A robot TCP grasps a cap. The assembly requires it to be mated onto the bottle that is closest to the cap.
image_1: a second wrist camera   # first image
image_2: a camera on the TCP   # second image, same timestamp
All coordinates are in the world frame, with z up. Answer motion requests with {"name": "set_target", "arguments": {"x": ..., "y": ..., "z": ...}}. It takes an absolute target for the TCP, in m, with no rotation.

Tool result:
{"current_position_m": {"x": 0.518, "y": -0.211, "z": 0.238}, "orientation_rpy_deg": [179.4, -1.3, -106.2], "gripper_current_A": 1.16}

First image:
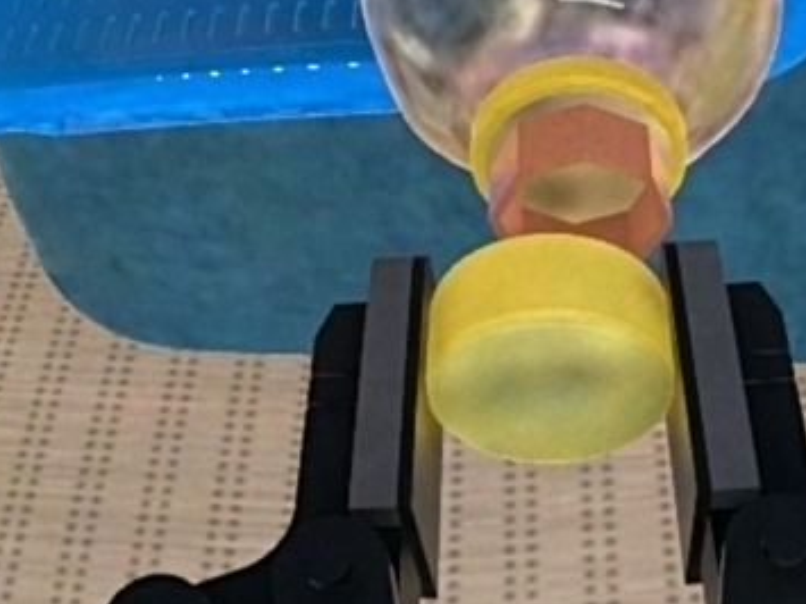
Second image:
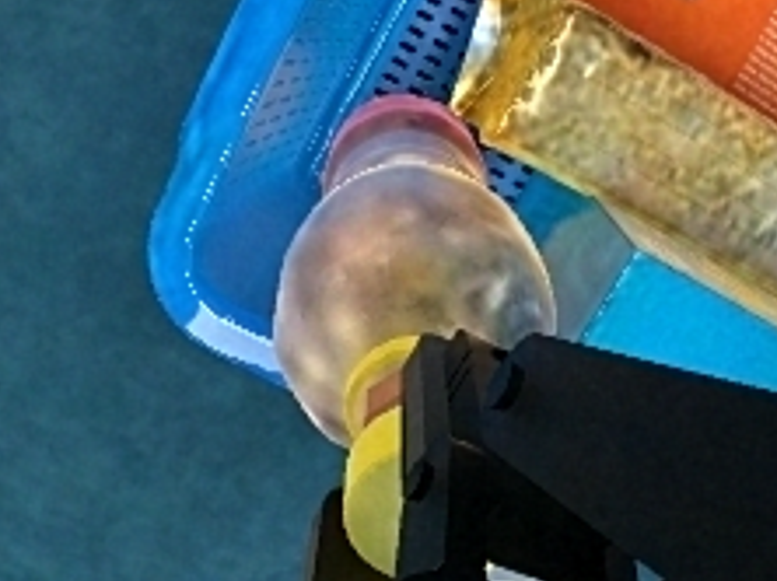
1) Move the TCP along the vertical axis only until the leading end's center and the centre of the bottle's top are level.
{"name": "set_target", "arguments": {"x": 0.518, "y": -0.211, "z": 0.223}}
